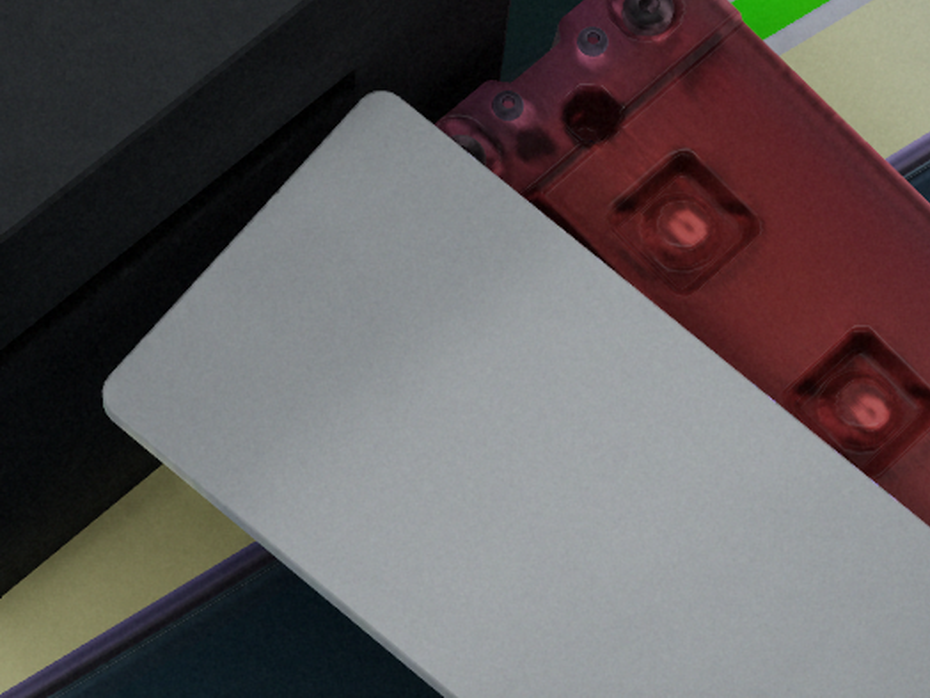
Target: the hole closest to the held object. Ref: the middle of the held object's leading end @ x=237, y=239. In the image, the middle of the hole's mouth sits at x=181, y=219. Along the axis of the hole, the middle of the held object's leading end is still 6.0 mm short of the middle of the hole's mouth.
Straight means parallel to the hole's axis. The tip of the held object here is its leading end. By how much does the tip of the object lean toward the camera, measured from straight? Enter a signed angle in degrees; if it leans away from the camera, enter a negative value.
6°
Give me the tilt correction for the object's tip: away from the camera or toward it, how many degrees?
Away from the camera, 6°
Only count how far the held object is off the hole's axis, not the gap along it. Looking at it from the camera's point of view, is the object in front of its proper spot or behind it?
behind
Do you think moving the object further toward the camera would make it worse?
No
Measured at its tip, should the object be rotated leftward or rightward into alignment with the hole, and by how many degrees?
Rightward, 8°
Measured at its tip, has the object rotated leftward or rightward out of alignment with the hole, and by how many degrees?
Leftward, 8°
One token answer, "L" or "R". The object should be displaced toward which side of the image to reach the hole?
L
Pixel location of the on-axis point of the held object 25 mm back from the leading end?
x=387, y=362
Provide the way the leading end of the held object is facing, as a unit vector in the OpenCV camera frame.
[-0.77, -0.63, 0.09]
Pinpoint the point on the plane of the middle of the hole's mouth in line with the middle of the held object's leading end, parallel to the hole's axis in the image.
x=206, y=206
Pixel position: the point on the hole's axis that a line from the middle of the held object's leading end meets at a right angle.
x=212, y=252
